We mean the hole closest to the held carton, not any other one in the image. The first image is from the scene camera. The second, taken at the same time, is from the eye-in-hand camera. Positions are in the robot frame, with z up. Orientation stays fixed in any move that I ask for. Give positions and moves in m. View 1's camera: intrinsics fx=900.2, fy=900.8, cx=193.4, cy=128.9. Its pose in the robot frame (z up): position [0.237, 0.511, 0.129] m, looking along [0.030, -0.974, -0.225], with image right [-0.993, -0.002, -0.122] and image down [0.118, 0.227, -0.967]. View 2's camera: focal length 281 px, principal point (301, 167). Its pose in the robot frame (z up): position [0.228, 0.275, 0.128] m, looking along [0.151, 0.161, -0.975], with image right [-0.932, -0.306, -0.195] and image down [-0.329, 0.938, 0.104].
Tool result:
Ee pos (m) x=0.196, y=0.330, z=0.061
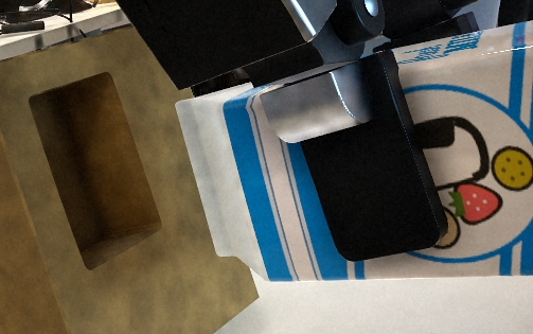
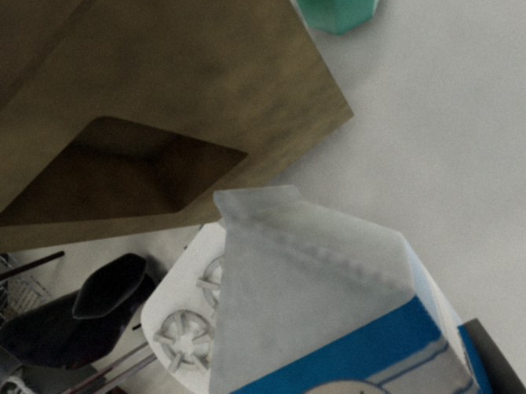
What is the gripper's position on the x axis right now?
0.196
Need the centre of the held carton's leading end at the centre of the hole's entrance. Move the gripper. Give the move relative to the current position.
x=0.023, y=0.005, z=0.008
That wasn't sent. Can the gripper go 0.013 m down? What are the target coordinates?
x=0.196, y=0.330, z=0.048
